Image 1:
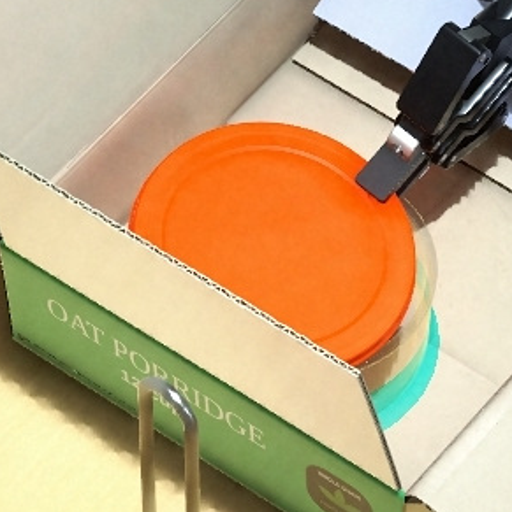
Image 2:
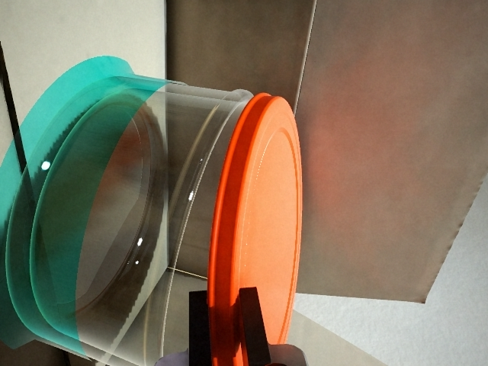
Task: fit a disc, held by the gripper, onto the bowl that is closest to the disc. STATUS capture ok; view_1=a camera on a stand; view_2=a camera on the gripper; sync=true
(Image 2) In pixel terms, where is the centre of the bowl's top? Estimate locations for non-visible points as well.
[221, 237]
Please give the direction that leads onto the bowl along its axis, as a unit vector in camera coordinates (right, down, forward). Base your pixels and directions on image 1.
[0.02, 0.61, 0.80]
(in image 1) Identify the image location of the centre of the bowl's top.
[302, 264]
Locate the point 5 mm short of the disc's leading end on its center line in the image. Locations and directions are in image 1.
[273, 248]
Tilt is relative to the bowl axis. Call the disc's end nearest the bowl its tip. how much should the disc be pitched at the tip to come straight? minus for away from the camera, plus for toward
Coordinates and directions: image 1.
+7°
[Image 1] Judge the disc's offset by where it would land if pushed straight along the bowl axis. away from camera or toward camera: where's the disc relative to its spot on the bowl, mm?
toward camera, 6.0 mm
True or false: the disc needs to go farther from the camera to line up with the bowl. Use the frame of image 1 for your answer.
True
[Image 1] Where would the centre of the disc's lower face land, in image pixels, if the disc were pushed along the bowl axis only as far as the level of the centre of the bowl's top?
[272, 273]
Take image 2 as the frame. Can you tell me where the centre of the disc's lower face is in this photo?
[261, 243]
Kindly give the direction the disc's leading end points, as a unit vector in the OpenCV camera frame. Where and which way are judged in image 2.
[-0.96, -0.05, 0.29]
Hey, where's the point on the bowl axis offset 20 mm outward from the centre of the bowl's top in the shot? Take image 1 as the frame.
[302, 242]
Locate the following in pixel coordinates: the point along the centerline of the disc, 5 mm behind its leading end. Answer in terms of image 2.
[270, 244]
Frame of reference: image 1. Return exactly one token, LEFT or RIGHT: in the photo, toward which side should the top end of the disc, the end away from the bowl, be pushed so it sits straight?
LEFT
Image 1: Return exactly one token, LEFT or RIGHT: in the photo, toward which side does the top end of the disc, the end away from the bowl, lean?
RIGHT
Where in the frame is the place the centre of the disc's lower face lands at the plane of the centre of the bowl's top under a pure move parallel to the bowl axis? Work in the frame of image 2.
[228, 234]
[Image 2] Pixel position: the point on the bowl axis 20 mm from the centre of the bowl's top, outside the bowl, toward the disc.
[259, 248]
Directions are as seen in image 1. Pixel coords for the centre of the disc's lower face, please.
[272, 252]
